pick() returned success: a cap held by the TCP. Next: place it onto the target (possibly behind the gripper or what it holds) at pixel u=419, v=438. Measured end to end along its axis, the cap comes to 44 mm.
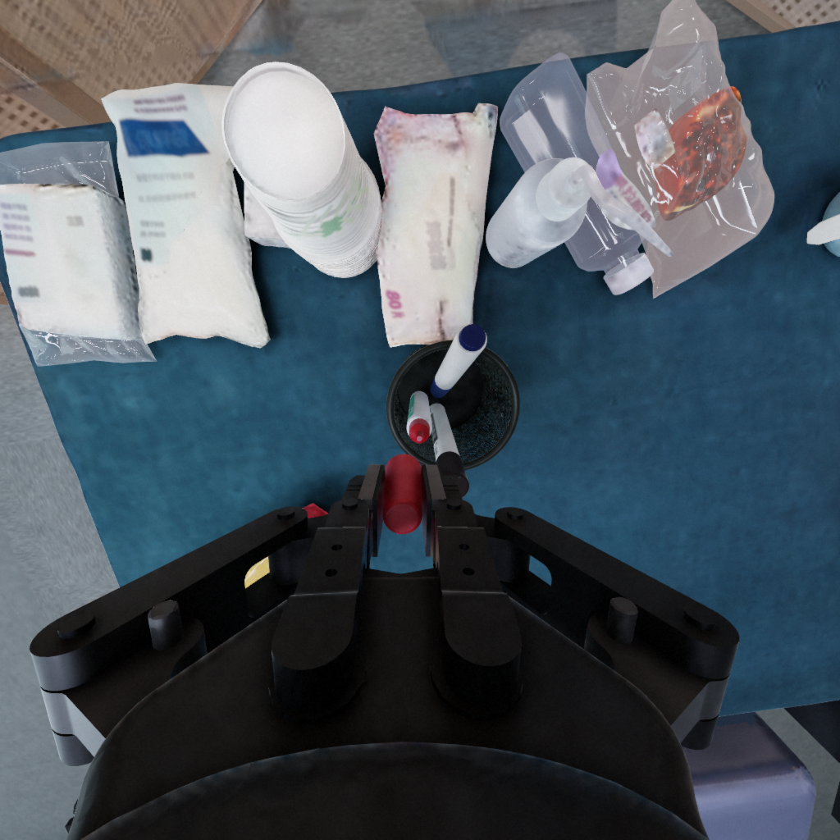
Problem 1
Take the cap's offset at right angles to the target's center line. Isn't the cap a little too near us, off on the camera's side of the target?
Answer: No

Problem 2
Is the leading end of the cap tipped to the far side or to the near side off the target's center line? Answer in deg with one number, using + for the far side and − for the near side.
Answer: -1

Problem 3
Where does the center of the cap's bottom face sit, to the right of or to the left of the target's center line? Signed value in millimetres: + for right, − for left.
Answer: -9

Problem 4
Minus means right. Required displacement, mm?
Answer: -9 mm

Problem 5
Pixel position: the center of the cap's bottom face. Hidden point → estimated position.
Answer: [403, 470]

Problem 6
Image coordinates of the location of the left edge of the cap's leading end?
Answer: [385, 471]

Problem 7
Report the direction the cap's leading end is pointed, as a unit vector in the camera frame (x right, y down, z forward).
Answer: [-0.04, -0.26, 0.97]

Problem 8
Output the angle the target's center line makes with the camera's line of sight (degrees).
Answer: 17

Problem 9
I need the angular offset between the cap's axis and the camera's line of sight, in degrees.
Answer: 23

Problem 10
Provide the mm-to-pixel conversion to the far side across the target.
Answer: 1.7

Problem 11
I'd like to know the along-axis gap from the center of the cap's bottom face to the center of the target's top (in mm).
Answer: 33

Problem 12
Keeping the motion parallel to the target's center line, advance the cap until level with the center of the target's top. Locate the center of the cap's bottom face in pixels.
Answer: [403, 449]

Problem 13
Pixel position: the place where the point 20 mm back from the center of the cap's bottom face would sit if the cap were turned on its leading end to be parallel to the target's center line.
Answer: [403, 488]
